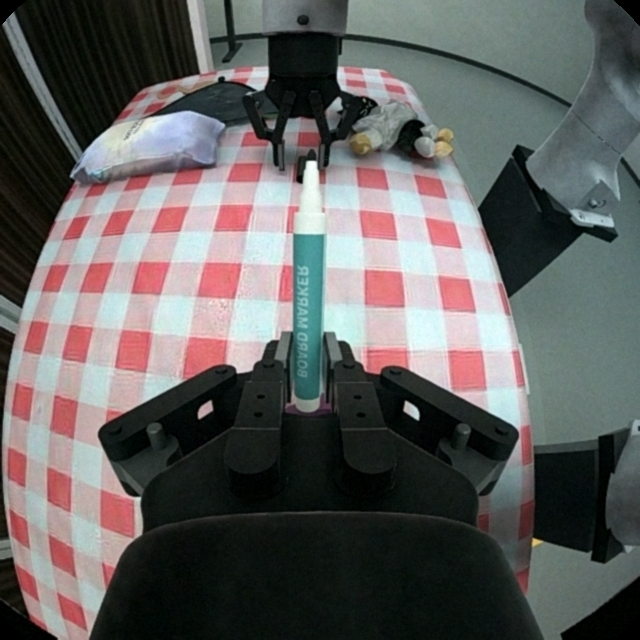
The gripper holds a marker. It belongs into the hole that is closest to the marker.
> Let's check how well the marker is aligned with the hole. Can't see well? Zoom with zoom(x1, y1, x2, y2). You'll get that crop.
zoom(240, 320, 370, 450)
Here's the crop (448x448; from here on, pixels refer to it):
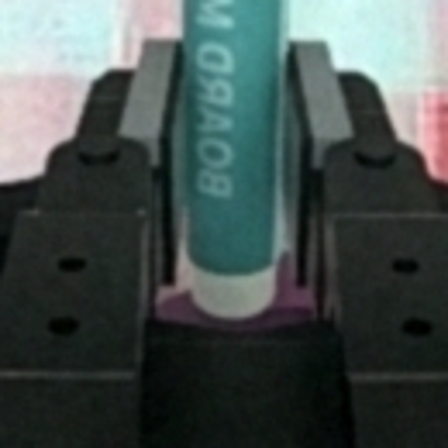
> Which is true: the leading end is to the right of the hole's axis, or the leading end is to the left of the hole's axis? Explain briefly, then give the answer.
Leading end at (233, 296), hole at (291, 328)
Gap along the axis ≈ 4.9 mm
Pushed straight in, it lands at (232, 322)
Its miss has a component of 58.8 px to the left
Scale that way ≈ 5.91 px/mm
Offset = 58.8 / 5.91 = 9.9 mm
=> Left
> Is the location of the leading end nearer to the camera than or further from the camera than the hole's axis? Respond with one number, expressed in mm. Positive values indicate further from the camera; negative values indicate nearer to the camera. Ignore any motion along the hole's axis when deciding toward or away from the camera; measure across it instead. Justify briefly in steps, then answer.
Leading end at (233, 296), hole at (291, 328)
Gap along the axis ≈ 4.9 mm
Pushed straight in, it lands at (232, 322)
Its miss has a component of 5.1 px further from the camera
Scale that way ≈ 2.48 px/mm
Offset = 5.1 / 2.48 = 2.1 mm
=> +2.1
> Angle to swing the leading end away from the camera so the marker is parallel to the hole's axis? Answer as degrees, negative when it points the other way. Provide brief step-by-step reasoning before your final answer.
If it were straight, the marker would be seen about 66° from end-on
It's seen about 53° from end-on
Its tail end leans 66 - 53 = 13° nearer to the camera, so its leading end points further from the camera
=> -13
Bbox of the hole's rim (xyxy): [236, 306, 346, 352]
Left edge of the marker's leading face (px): (191, 295)
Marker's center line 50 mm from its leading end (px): (235, 22)
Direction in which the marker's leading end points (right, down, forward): [-0.03, 0.94, 0.35]
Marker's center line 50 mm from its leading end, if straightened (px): (235, 2)
